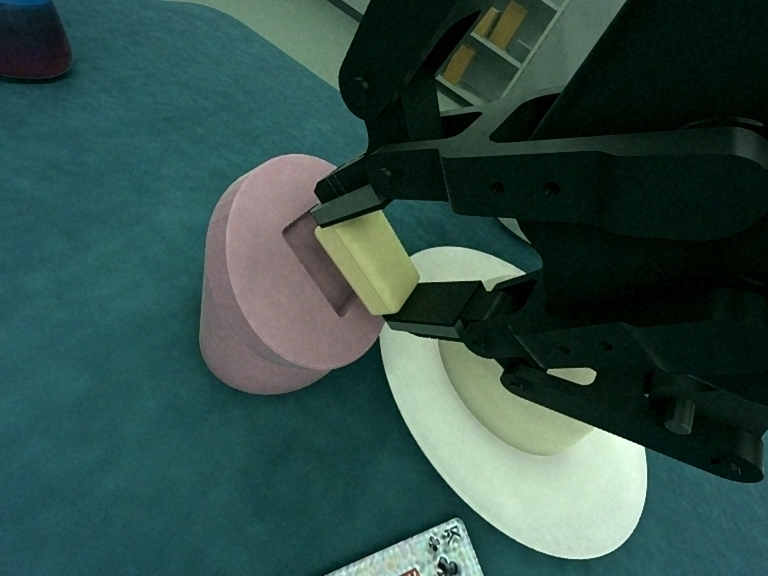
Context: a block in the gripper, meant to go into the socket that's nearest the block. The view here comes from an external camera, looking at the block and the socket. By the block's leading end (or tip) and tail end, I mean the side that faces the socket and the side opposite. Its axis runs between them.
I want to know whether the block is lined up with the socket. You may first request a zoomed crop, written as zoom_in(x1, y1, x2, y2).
zoom_in(250, 140, 470, 360)
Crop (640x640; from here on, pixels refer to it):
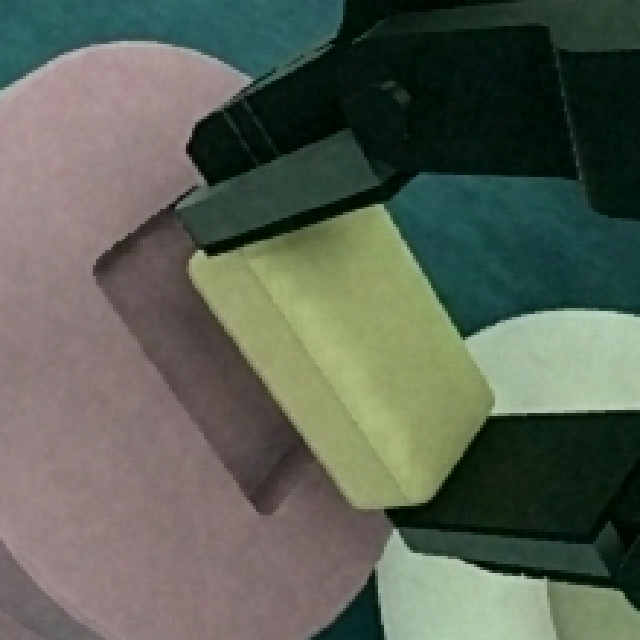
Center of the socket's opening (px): (234, 352)
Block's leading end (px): (315, 350)
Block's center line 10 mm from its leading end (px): (366, 337)
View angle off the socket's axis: 45 degrees
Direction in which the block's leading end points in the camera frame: [-0.73, 0.13, 0.67]
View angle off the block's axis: 45 degrees
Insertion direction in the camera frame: [-0.79, 0.11, 0.61]
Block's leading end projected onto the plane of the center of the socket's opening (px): (243, 366)
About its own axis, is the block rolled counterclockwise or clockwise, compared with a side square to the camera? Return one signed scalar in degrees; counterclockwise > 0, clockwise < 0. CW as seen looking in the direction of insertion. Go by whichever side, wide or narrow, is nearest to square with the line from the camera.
26
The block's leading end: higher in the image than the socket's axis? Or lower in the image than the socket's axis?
Lower
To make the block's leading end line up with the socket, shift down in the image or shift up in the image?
Up
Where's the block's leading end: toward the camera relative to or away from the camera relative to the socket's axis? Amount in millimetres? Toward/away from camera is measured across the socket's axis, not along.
1.1 mm away
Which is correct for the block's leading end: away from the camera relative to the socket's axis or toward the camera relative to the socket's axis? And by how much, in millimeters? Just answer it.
1.1 mm away
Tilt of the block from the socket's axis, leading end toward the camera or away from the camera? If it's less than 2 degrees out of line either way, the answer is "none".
Away
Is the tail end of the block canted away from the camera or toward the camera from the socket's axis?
Toward
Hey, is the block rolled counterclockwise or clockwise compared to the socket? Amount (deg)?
0 degrees
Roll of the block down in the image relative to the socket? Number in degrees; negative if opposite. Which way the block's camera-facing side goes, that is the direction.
0
